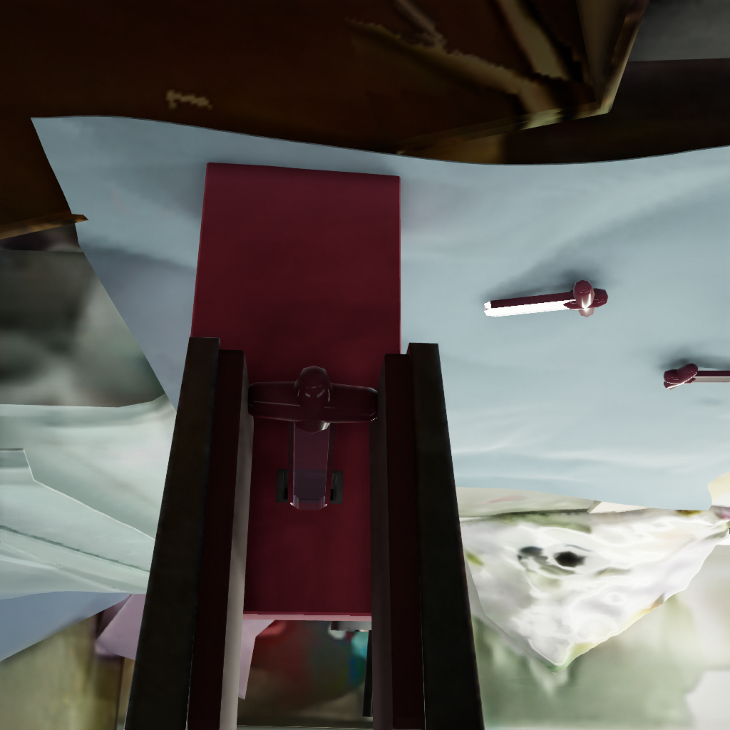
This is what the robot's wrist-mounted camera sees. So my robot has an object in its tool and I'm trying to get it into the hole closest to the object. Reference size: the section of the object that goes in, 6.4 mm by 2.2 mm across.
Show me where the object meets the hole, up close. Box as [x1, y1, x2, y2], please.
[200, 350, 430, 580]
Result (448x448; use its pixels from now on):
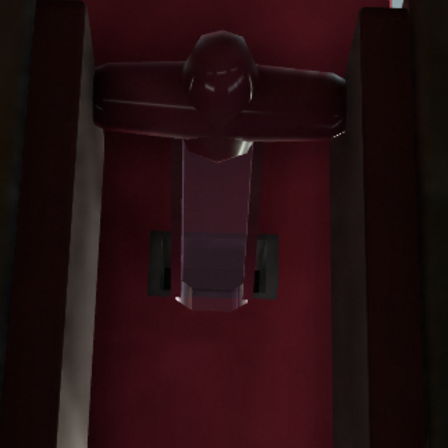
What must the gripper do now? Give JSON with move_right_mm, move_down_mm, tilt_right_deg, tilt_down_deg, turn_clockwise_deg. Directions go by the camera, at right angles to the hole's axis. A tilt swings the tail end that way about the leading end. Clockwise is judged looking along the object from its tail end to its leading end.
{"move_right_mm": 0.1, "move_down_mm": -3.2, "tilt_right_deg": 0, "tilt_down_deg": 21, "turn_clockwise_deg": -1}
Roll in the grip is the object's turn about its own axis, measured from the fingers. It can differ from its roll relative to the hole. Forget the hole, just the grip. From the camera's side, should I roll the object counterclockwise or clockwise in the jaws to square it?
counterclockwise
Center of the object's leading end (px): x=212, y=299
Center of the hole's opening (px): x=213, y=264
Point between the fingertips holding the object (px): x=220, y=77
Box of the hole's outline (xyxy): [159, 236, 266, 292]
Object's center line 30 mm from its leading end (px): x=221, y=58
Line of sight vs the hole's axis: 11°
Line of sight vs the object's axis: 31°
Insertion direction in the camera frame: [-0.08, 0.34, 0.94]
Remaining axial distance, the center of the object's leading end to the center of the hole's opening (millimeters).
Hard to tell from nearly end-on: roughly 0 to 11 mm. A side view would settle it.
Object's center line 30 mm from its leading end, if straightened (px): x=219, y=216
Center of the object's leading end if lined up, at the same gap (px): x=213, y=260
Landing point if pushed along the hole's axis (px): x=211, y=303
